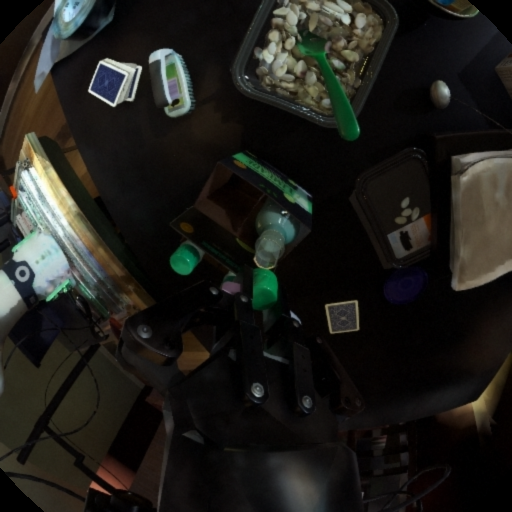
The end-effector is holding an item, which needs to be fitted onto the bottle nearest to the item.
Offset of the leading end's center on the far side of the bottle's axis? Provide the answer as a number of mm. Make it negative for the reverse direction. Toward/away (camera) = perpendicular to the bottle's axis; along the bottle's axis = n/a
5.1

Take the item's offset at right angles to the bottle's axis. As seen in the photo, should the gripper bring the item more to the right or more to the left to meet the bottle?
It should bring it more to the left.

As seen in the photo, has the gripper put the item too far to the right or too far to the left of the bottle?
It has put it too far to the right.

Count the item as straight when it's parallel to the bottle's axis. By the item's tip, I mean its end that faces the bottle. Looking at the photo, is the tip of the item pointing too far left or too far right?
It's pointing too far left.

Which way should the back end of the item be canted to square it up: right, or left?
It should be canted left.

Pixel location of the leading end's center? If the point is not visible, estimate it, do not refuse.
(260, 280)

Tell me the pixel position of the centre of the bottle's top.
(265, 259)

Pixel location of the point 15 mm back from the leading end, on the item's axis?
(259, 294)

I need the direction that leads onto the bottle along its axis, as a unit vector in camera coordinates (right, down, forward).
[0.22, -0.53, 0.82]

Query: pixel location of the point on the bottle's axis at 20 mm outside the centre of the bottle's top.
(260, 273)

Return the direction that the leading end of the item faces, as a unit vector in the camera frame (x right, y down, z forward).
[0.07, -0.57, 0.82]

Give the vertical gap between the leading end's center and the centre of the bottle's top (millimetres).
21.3 mm

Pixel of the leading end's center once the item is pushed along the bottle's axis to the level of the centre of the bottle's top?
(266, 265)

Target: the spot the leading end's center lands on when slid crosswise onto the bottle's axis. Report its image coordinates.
(260, 274)

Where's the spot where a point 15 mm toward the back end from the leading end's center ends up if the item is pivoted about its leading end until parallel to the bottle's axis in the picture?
(256, 293)
